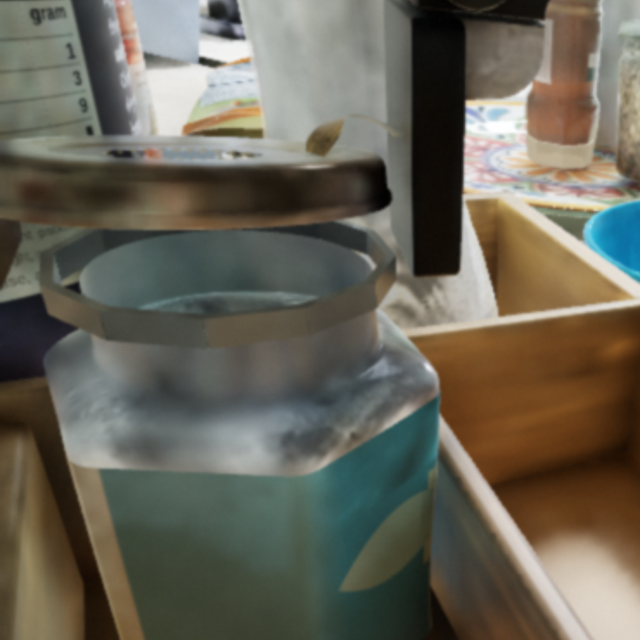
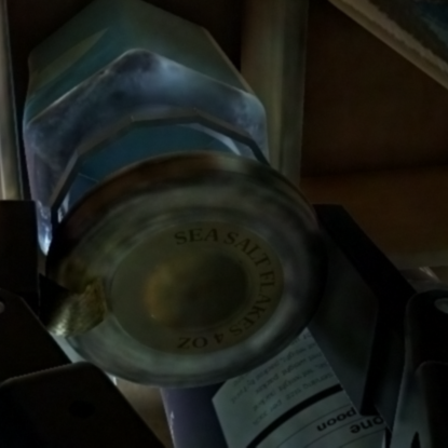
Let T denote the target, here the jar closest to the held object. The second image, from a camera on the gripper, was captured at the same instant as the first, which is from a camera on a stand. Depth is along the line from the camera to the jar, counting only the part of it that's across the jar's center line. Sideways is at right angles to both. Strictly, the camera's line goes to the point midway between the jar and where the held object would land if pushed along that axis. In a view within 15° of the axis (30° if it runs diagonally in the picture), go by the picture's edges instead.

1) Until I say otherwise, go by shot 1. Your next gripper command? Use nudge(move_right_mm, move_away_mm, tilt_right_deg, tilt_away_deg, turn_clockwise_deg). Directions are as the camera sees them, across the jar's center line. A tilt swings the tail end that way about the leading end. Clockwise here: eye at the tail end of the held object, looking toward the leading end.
nudge(2.0, -4.9, -1, -9, 0)
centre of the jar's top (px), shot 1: [229, 253]
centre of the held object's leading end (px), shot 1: [204, 200]
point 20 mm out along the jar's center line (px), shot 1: [204, 104]
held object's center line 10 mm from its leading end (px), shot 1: [192, 125]
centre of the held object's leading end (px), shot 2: [184, 266]
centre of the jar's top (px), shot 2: [168, 226]
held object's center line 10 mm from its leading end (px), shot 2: [193, 304]
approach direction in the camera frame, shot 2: [-0.09, -0.38, 0.92]
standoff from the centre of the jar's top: 6.1 mm
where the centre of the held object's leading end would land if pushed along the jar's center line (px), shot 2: [178, 249]
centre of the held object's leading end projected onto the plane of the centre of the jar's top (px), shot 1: [211, 242]
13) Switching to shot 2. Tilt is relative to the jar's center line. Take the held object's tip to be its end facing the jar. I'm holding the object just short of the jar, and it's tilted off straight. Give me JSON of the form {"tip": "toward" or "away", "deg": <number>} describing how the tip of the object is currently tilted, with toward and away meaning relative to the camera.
{"tip": "toward", "deg": 8}
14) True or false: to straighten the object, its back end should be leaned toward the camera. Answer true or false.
true
